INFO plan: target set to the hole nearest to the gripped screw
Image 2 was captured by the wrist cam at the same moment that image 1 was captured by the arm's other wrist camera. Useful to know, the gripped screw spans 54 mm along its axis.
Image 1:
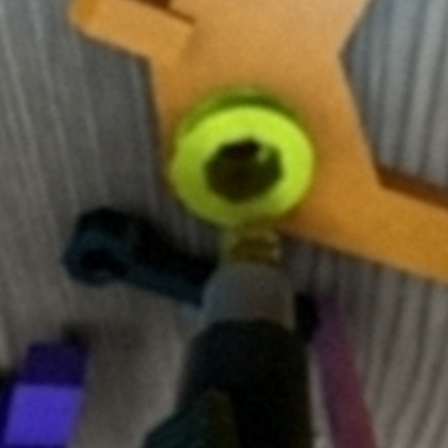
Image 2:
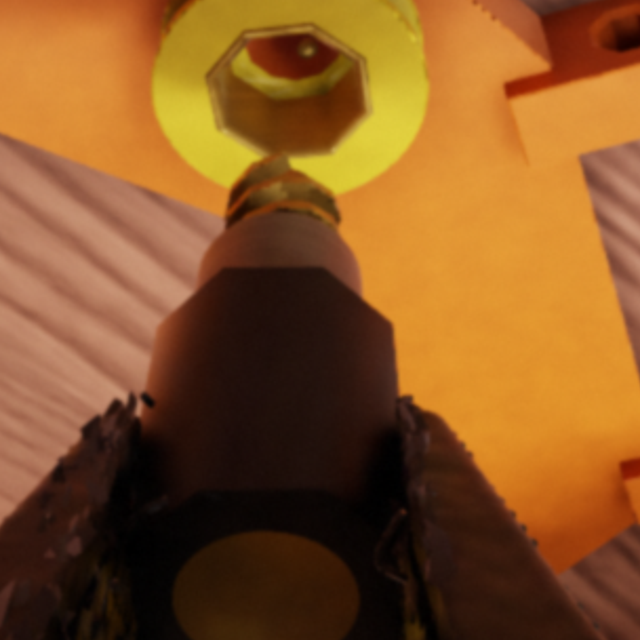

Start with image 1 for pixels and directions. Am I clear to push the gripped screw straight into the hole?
Not yet. Swing the gripped screw's back end 6.0 degrees right and 5.1 degrees to the near side, pivoting on its leading end. Then slide it straight in.
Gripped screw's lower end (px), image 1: [251, 226]
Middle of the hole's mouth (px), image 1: [244, 171]
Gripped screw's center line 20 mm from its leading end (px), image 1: [247, 314]
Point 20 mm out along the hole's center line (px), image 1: [249, 229]
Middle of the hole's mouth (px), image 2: [289, 96]
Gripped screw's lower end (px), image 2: [283, 198]
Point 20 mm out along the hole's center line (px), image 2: [285, 200]
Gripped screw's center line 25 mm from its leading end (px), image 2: [277, 342]
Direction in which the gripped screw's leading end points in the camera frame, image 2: [0.00, -0.41, 0.91]
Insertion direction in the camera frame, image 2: [0.00, -0.53, 0.85]
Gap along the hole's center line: 19.2 mm
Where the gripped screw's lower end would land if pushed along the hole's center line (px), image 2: [287, 98]
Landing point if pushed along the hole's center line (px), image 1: [245, 171]
